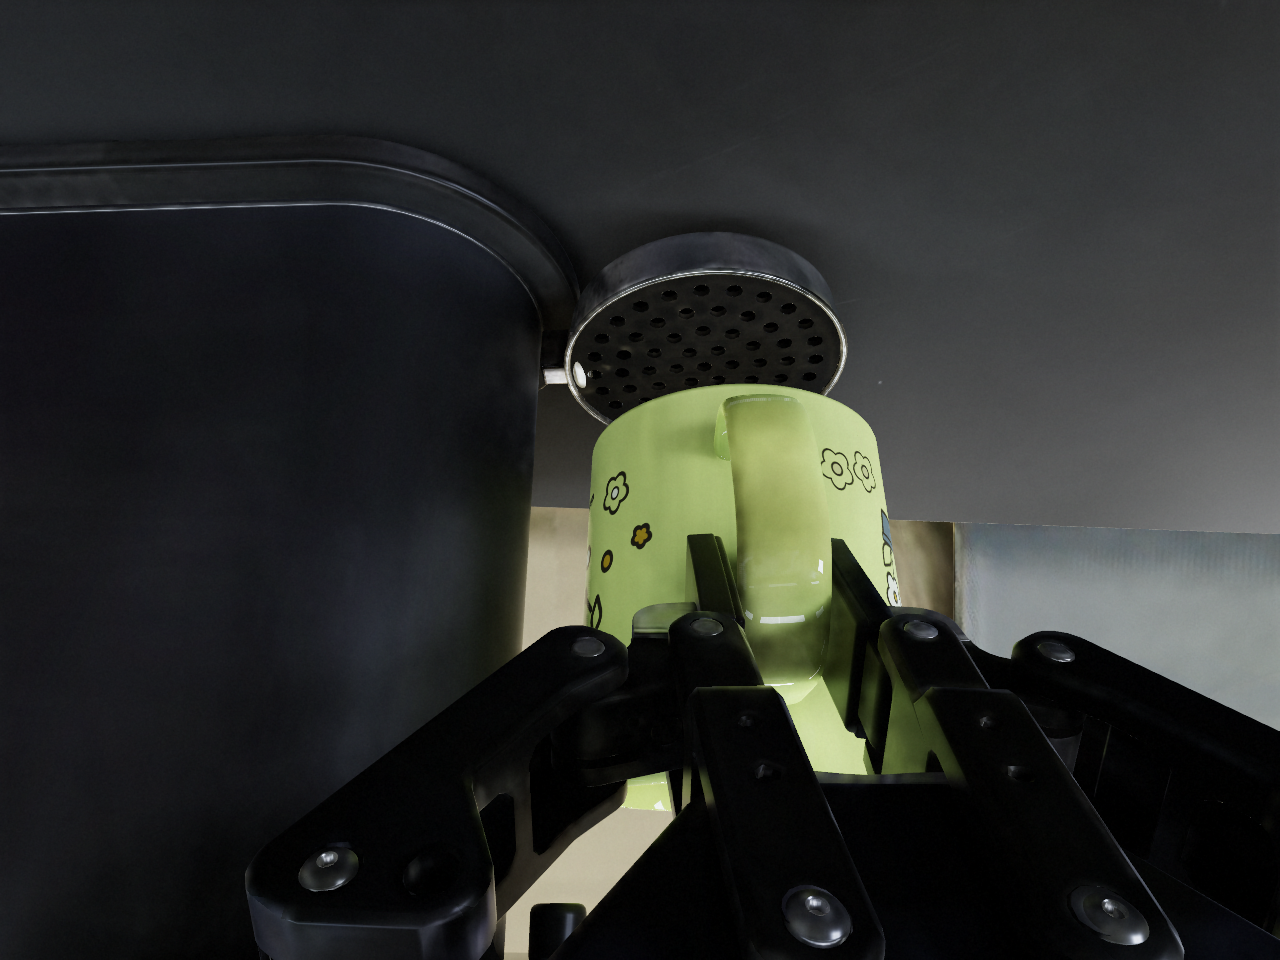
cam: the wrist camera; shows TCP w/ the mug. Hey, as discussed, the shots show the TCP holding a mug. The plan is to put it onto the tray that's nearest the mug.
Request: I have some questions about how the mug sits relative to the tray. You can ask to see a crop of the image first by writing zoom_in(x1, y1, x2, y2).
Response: zoom_in(420, 80, 1090, 750)
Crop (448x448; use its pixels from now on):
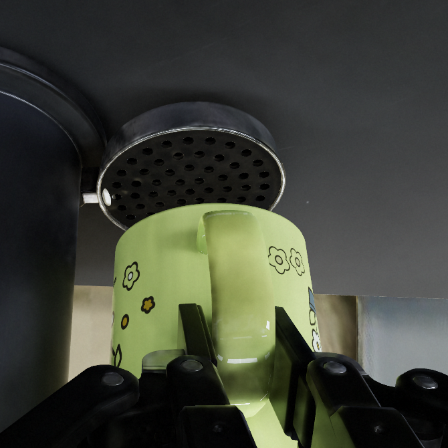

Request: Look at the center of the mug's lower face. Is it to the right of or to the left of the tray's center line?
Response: right

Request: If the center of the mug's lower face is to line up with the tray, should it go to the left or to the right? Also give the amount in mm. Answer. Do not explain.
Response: 10.5 mm left

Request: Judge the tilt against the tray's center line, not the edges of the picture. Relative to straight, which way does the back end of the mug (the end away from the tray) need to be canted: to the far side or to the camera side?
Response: Camera side

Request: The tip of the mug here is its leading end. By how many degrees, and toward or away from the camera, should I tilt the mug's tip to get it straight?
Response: 2 degrees, away from the camera.

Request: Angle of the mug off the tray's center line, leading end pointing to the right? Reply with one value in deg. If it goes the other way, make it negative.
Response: 1

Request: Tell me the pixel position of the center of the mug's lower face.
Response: (208, 252)

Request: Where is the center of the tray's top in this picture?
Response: (182, 194)

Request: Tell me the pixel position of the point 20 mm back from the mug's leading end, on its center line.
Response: (210, 293)

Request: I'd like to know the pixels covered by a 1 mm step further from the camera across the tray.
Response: 1.2

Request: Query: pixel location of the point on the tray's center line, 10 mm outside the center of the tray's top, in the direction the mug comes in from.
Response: (183, 212)

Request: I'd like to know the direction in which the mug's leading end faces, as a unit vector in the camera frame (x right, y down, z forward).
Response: [0.01, -0.90, 0.45]

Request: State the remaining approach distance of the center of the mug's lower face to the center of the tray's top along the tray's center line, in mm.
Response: 33.3 mm

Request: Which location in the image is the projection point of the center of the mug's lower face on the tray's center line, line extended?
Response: (185, 254)

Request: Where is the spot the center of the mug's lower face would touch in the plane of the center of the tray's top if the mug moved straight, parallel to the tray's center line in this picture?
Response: (204, 192)
